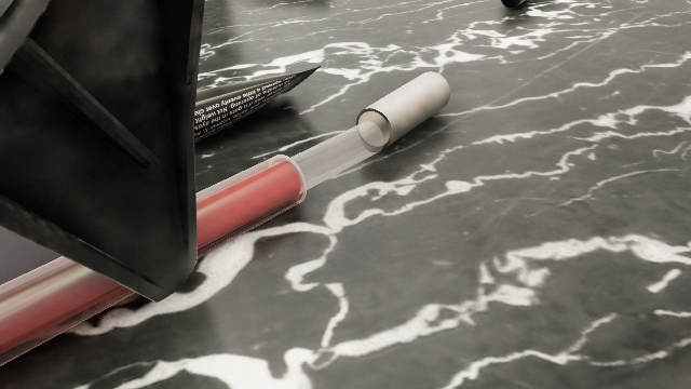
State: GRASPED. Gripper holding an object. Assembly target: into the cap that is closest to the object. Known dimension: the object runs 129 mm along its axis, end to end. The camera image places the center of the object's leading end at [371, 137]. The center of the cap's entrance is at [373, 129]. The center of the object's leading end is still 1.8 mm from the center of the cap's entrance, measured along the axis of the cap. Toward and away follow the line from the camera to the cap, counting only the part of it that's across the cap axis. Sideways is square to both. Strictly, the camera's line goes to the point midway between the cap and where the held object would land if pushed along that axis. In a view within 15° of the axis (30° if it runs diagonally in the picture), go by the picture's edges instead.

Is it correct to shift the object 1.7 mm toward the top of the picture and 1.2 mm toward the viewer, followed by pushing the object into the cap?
No. Swing the object's rear end 4.6° toward the bottom of the picture and 5.6° toward the viewer, pivoting on its leading end. Then make that move, and slide it straight in.
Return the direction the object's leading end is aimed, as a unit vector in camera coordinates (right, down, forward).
[0.67, -0.38, 0.64]
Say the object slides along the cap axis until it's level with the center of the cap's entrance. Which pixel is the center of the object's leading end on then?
[374, 135]
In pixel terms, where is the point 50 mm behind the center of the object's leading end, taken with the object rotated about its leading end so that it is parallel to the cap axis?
[269, 204]
